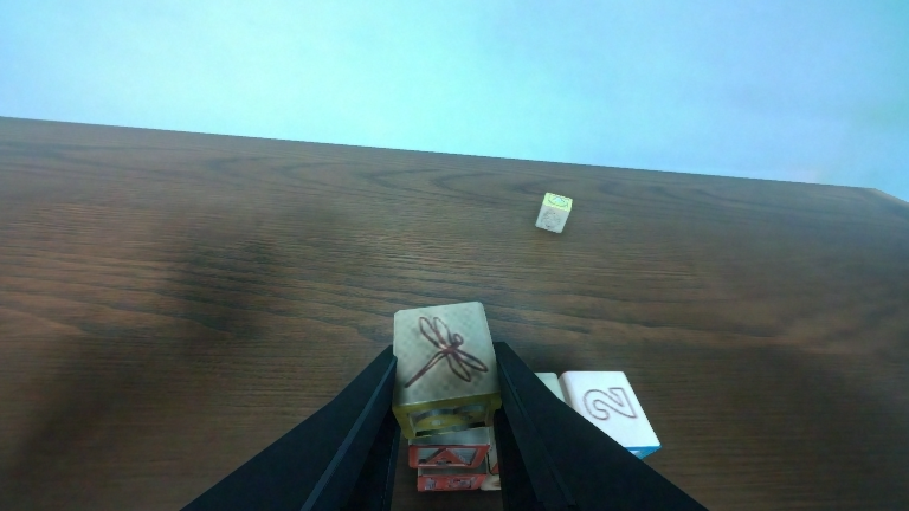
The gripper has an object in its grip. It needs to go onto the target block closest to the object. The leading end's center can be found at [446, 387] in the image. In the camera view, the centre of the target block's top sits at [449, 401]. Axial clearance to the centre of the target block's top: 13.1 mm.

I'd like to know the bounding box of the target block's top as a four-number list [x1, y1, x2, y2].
[409, 364, 490, 446]
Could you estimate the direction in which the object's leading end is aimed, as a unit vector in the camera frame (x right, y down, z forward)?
[0.01, 0.72, 0.69]
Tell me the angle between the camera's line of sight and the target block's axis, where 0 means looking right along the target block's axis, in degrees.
22°
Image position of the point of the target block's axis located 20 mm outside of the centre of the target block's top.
[454, 378]
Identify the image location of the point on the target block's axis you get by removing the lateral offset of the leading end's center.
[452, 387]
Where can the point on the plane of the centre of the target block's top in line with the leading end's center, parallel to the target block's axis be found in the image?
[443, 401]
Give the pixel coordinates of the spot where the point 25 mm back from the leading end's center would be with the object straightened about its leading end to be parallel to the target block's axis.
[452, 350]
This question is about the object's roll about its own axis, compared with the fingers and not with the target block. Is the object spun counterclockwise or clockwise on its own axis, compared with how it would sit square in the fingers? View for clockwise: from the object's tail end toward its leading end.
counterclockwise
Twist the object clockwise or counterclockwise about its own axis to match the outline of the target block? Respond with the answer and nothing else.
clockwise
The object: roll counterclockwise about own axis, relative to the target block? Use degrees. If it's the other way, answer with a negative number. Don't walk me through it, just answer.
+6
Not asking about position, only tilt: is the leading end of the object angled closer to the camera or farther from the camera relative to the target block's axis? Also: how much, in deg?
farther, 4°
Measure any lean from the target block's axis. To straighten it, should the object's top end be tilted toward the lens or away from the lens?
Away from the lens, 4 degrees.
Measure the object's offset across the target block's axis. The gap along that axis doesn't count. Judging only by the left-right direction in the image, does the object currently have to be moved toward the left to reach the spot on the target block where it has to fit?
No
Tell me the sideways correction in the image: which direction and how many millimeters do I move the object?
Right, 2.3 mm
